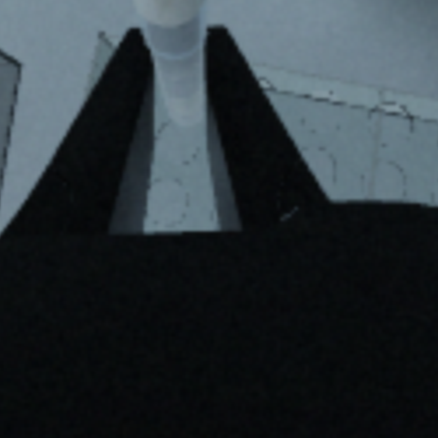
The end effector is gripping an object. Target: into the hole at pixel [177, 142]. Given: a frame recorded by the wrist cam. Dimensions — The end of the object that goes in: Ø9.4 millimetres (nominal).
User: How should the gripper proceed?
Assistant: Tilt the object's back end 4° left, pivoting on its leading end. Shift the object 5.2 mm left and 6.2 mm down in the image. Then guide it straight in.

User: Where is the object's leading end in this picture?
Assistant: (186, 106)

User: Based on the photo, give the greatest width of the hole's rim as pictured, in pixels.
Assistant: 45 px

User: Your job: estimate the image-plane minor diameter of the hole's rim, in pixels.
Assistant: 42 px

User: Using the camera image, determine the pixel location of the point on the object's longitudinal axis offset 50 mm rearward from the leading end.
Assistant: (181, 69)

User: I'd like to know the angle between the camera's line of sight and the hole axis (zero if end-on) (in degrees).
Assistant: 7°

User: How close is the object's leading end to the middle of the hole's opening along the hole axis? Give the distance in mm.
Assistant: Can't tell exactly from nearly end-on: probably 15 to 41 mm. A side view would settle it.

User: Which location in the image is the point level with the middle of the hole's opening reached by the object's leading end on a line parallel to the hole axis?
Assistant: (196, 118)

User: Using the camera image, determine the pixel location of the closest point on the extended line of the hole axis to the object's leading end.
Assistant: (165, 133)

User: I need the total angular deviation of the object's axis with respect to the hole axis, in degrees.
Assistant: 5°
